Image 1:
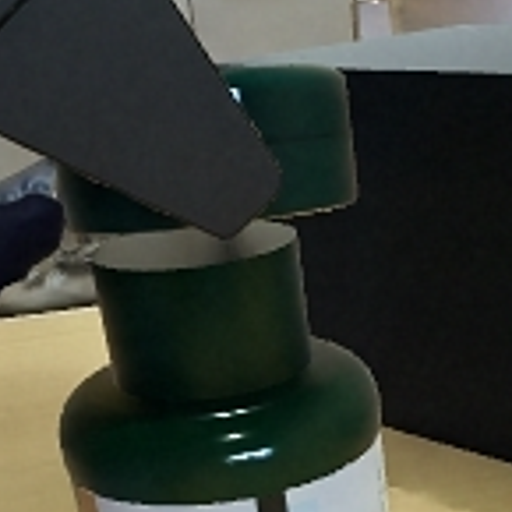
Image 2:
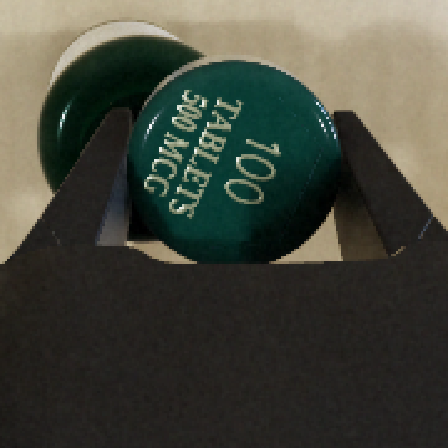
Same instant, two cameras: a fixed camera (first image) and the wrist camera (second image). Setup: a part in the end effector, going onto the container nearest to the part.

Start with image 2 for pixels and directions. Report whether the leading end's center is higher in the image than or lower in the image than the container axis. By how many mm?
higher, 4 mm

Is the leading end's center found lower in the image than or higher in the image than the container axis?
higher

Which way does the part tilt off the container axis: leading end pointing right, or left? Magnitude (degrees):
right, 7.9°

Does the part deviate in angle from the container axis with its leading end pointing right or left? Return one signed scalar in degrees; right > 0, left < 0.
7.9
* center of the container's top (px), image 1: (194, 243)
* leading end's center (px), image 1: (216, 217)
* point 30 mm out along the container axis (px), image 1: (159, 29)
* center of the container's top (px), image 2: (153, 164)
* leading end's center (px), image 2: (231, 150)
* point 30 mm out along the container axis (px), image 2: (167, 200)
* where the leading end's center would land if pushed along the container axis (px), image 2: (226, 144)
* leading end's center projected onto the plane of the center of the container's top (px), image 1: (223, 263)

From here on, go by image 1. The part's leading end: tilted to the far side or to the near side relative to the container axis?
near side

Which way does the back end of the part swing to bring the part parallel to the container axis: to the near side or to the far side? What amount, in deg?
near side, 7.9°

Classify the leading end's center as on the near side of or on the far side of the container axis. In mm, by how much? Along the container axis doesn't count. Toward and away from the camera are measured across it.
near side, 15 mm

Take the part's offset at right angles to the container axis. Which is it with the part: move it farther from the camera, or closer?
Move it farther from the camera, 15 mm.
